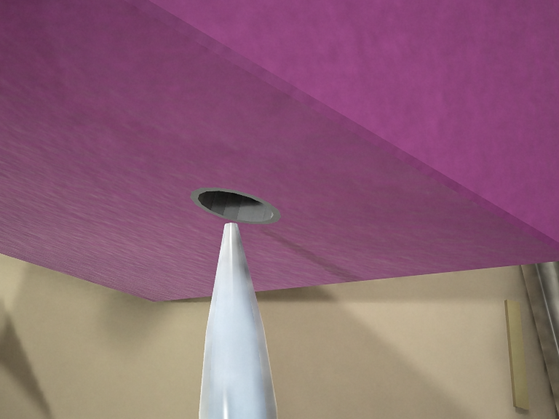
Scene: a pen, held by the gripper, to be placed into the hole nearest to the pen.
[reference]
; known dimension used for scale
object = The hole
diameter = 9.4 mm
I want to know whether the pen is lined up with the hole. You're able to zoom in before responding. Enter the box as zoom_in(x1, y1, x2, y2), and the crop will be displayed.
zoom_in(90, 139, 370, 419)
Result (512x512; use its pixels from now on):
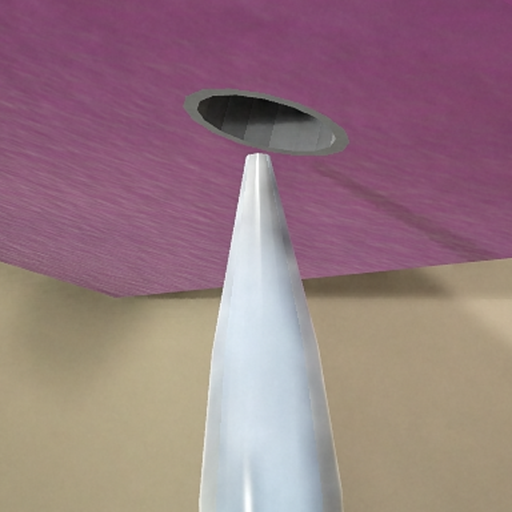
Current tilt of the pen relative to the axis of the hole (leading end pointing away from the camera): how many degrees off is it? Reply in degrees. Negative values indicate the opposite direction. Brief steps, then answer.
If it were straight, the pen would be seen about 73° from end-on
It's seen about 74° from end-on
Its rear end leans 74 - 73 = 1° further from the camera, so its leading end points nearer to the camera
Answer: -1
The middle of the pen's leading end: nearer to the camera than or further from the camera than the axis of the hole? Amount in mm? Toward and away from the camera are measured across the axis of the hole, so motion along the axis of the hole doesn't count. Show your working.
Leading end at (258, 156), hole at (266, 124)
Gap along the axis ≈ 1.7 mm
Pushed straight in, it lands at (263, 134)
Its miss has a component of 9.9 px further from the camera
Scale that way ≈ 4.71 px/mm
Offset = 9.9 / 4.71 = 2.1 mm
Answer: 2.1 mm further
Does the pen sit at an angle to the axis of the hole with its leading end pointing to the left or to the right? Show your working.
Leading end at (258, 156)
10 mm back along its center line: (263, 303)
If it were straight, that would be at (221, 298)
The difference has a component of 41.7 px to the right
At about 15.35 px/mm, that's 41.7 / 15.35 = 2.7 mm
Its rear end leans asin(2.7 / 10) = 16° that way, so its leading end points to the left
Answer: Left
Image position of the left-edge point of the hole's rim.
(196, 106)
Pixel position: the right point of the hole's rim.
(335, 141)
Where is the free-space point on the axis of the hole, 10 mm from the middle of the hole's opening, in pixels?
(229, 267)
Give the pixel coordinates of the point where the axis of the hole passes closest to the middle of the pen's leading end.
(260, 147)
